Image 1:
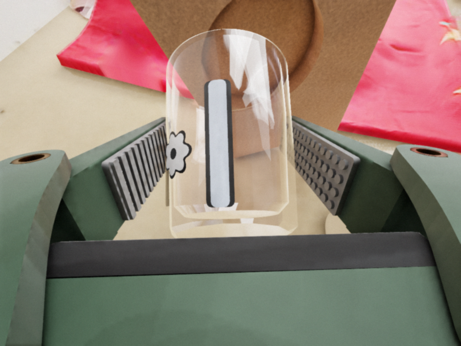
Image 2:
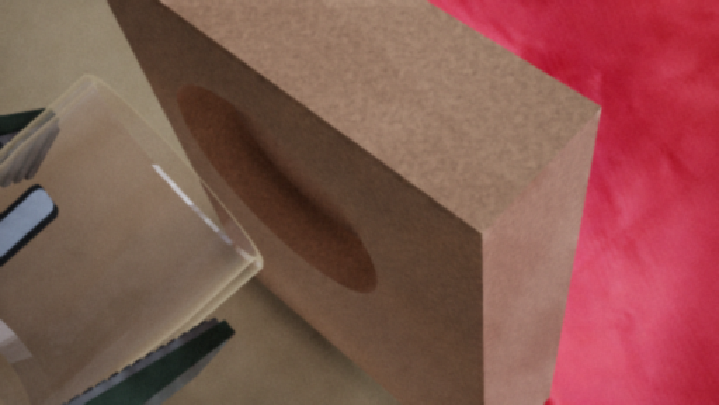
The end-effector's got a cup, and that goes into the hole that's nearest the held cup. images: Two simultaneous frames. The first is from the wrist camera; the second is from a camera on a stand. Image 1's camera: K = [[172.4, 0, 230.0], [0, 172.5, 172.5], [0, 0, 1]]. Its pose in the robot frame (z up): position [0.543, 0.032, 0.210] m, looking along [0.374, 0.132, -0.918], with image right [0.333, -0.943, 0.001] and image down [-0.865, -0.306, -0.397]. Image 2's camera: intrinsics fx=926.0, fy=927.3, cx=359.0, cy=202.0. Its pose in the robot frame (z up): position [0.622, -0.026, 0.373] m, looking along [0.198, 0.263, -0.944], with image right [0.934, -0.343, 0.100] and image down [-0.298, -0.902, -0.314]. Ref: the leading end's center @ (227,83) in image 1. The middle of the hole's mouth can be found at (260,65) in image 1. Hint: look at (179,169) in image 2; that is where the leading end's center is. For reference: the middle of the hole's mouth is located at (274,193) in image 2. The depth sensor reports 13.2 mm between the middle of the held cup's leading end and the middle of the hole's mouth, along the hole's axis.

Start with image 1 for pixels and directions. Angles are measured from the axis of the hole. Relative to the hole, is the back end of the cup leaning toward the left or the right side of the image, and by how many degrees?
Toward the left side, 9 degrees
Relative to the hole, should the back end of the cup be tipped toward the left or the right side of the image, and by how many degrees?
Toward the right side, 9 degrees
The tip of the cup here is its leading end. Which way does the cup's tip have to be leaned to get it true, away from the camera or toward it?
Away
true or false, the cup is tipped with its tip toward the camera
true
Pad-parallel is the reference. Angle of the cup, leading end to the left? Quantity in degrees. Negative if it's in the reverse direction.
1
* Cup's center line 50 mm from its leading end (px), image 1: (230,164)
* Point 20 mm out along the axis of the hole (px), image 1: (266,87)
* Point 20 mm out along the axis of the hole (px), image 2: (220,244)
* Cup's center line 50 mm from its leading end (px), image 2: (38,294)
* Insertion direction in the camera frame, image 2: [0.68, -0.67, 0.29]
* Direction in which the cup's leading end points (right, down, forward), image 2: [0.75, -0.67, 0.03]
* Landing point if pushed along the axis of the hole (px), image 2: (215,137)
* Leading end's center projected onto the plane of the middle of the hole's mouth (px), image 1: (224,68)
